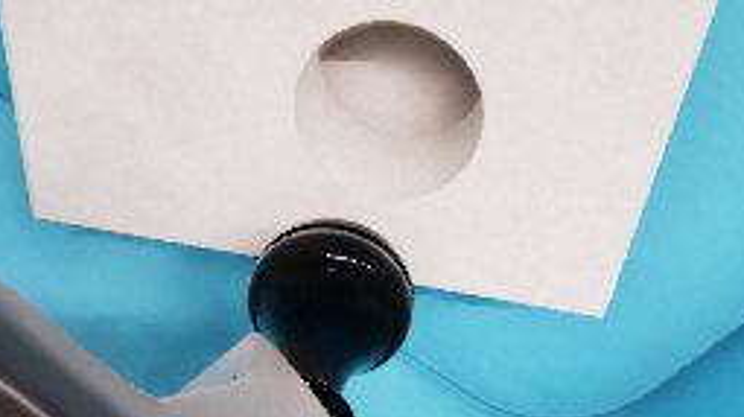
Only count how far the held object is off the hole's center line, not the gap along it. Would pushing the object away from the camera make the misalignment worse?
Yes
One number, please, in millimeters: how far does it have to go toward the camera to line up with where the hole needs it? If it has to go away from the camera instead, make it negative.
+13.8 mm
